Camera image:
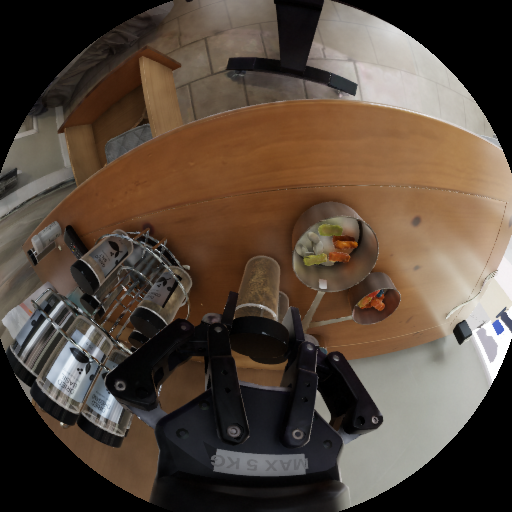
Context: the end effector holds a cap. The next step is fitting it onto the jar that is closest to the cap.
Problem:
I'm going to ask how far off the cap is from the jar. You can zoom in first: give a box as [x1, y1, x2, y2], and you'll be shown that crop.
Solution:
[160, 220, 330, 390]
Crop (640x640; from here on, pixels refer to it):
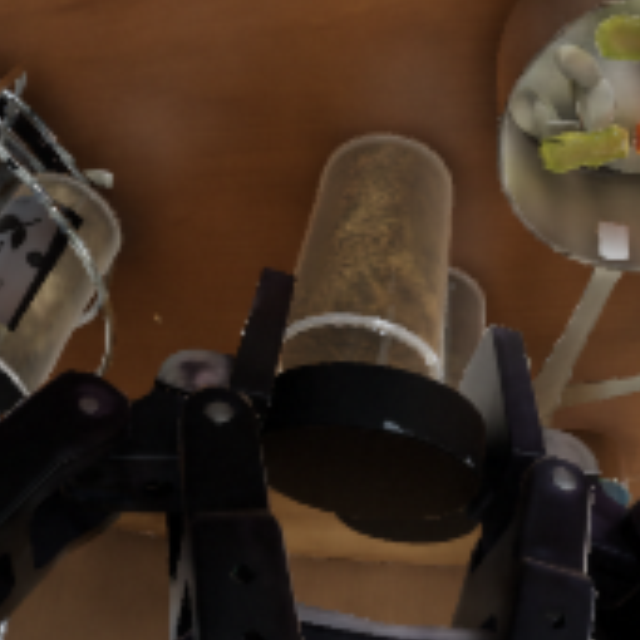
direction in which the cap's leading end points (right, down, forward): [0.15, -0.61, 0.77]
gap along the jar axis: 28 mm
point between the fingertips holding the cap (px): x=383, y=330
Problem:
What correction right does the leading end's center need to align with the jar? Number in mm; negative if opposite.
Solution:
-5
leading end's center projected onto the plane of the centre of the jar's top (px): x=386, y=316
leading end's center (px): x=370, y=423
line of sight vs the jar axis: 55°
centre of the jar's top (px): x=353, y=377
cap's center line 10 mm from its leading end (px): x=362, y=468
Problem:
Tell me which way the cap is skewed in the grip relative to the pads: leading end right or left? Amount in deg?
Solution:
right, 1°
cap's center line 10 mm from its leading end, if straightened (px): x=363, y=467
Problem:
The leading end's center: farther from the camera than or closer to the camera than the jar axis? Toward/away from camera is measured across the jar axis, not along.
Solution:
closer
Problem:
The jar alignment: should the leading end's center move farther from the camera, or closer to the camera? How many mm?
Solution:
farther, 25 mm
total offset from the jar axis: 26 mm
